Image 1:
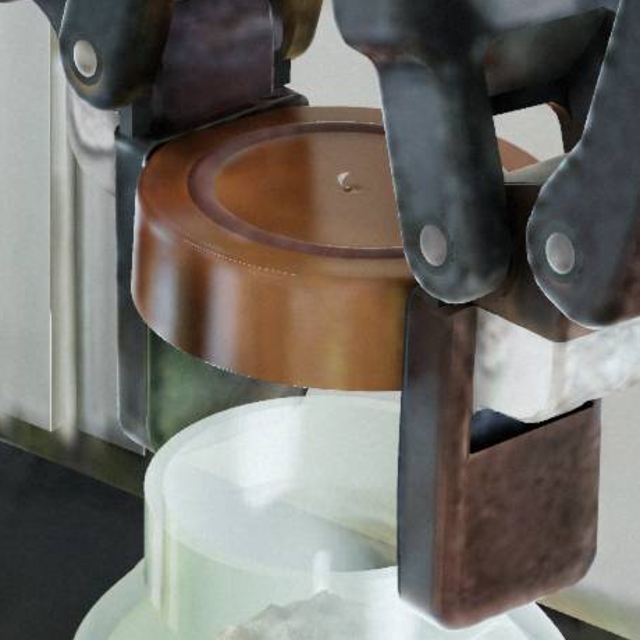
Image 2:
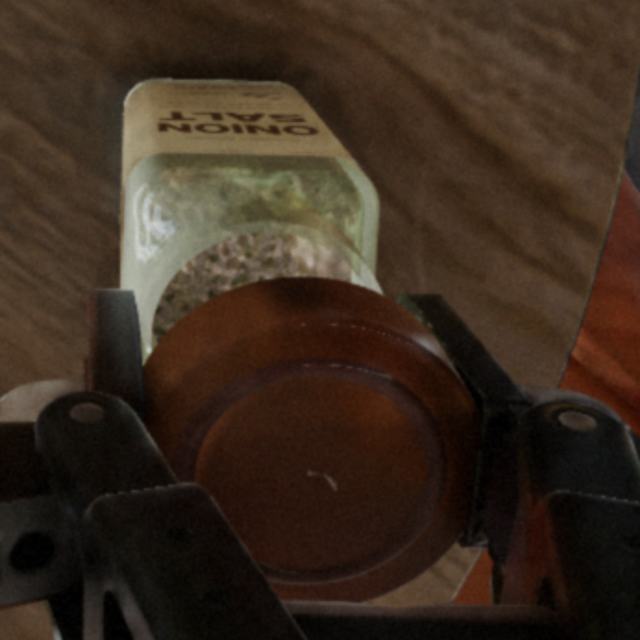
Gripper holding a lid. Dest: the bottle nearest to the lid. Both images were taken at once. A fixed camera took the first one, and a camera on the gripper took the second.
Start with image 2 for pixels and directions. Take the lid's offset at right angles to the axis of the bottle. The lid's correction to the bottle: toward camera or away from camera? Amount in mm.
Toward camera, 3.7 mm.

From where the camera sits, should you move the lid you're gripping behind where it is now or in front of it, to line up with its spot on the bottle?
In front

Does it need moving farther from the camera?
No.

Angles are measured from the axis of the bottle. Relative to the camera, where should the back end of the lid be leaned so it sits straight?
Toward the camera

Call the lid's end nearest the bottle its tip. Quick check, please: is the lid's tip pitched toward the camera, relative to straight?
Yes
